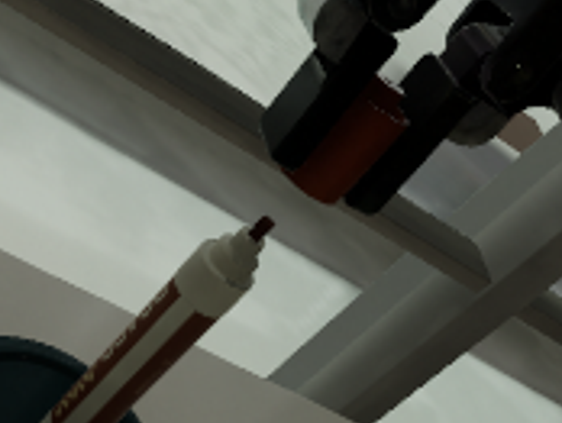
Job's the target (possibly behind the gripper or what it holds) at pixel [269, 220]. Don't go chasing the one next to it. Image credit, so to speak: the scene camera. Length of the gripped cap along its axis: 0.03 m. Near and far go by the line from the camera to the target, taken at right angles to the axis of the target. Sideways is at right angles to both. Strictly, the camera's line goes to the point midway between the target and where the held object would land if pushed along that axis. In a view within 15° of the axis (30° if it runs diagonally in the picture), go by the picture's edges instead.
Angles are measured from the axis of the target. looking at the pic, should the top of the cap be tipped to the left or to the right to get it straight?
right

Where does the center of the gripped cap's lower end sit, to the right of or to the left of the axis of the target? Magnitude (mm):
0 mm

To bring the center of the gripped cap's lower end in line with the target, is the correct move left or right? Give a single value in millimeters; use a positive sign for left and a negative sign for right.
0

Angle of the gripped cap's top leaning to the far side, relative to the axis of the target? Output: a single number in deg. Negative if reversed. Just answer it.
4.6
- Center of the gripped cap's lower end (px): (306, 180)
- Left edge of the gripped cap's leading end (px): (277, 156)
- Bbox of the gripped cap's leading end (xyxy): [276, 155, 335, 206]
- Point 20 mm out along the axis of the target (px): (321, 165)
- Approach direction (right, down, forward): [-0.57, 0.63, 0.53]
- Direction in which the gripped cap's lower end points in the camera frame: [-0.56, 0.69, 0.46]
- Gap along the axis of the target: 15 mm
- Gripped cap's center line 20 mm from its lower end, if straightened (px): (362, 121)
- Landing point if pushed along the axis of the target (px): (268, 220)
